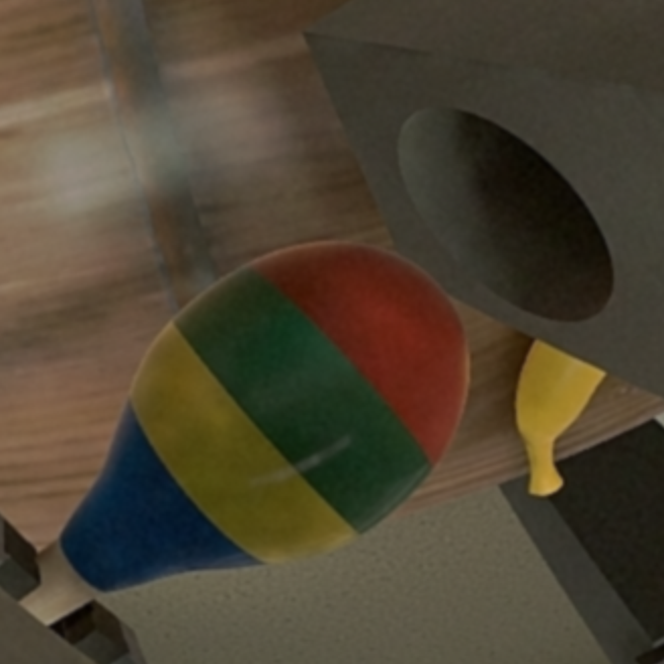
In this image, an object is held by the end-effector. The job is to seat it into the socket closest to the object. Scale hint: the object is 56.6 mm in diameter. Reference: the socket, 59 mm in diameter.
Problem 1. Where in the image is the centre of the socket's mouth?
[496, 222]

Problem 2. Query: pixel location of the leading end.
[432, 284]

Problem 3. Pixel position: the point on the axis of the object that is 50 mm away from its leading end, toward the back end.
[245, 444]

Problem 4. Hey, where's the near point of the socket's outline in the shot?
[552, 165]

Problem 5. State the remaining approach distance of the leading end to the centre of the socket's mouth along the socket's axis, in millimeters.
18.9 mm

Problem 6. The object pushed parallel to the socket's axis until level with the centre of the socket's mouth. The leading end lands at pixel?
[490, 228]

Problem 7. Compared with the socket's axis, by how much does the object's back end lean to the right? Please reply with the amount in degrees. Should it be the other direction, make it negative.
-1

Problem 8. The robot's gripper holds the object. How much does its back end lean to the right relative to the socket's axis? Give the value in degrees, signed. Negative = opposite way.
-1

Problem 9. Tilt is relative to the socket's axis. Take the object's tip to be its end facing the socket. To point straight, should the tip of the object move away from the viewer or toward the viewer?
away

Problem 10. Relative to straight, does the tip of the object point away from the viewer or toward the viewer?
toward

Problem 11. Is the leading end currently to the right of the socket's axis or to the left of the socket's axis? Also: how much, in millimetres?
left, 0.1 mm

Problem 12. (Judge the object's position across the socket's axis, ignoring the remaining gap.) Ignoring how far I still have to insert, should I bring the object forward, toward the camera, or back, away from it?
I should bring it forward.

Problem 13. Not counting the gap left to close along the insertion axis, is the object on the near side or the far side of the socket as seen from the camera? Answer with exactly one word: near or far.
far
